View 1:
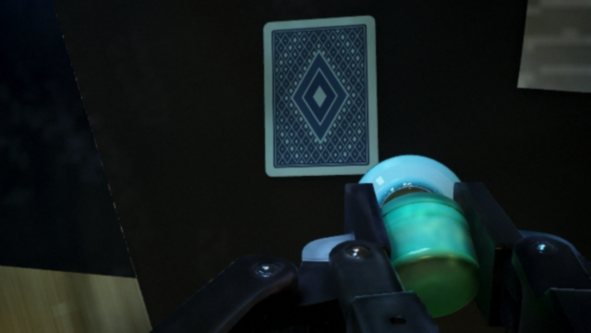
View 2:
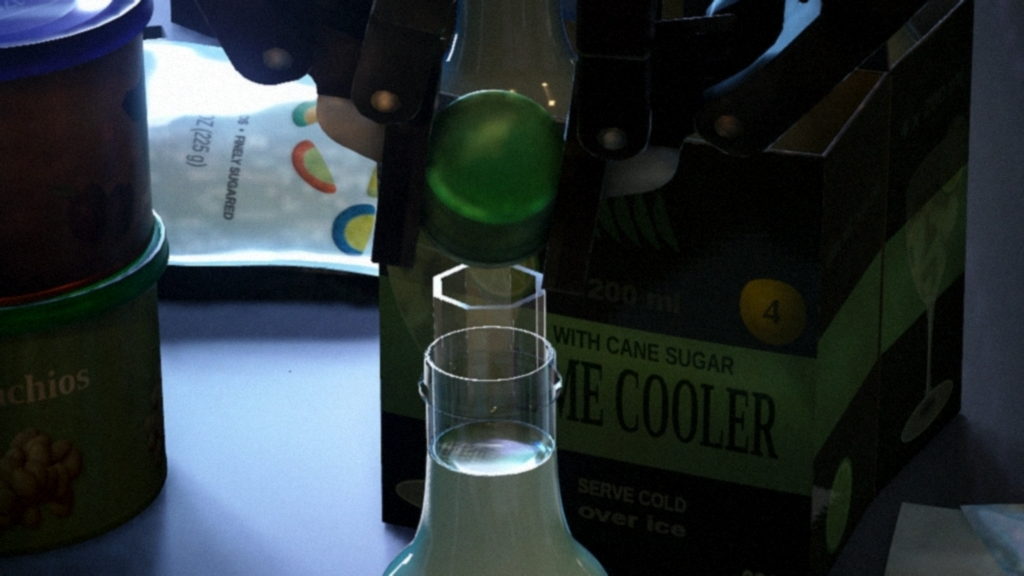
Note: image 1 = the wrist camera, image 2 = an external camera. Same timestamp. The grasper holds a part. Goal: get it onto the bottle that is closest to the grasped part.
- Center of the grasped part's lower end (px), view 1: [417, 227]
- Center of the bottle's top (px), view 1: [414, 224]
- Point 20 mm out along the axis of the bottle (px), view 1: [417, 228]
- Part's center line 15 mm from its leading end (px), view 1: [427, 271]
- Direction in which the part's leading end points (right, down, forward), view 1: [-0.01, -0.63, 0.77]
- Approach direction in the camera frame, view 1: [0.16, 0.04, 0.99]
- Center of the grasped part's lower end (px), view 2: [488, 202]
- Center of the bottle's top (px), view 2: [488, 285]
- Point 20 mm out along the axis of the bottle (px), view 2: [487, 179]
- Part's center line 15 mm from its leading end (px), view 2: [493, 165]
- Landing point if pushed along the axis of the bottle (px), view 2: [489, 285]
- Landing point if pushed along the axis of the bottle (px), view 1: [415, 224]

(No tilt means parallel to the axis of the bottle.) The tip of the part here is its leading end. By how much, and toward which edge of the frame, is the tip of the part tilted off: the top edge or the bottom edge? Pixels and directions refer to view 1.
42° toward the top edge

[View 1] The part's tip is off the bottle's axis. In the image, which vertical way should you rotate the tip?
Down

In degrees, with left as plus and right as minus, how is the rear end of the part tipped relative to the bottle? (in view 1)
-7°

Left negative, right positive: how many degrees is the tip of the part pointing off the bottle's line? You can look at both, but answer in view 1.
-7°

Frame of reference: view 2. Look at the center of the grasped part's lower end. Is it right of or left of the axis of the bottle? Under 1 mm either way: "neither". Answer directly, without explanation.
neither

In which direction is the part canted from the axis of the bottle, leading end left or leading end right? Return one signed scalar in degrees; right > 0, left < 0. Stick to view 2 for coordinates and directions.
-4

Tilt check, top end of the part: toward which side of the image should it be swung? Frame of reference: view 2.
Left
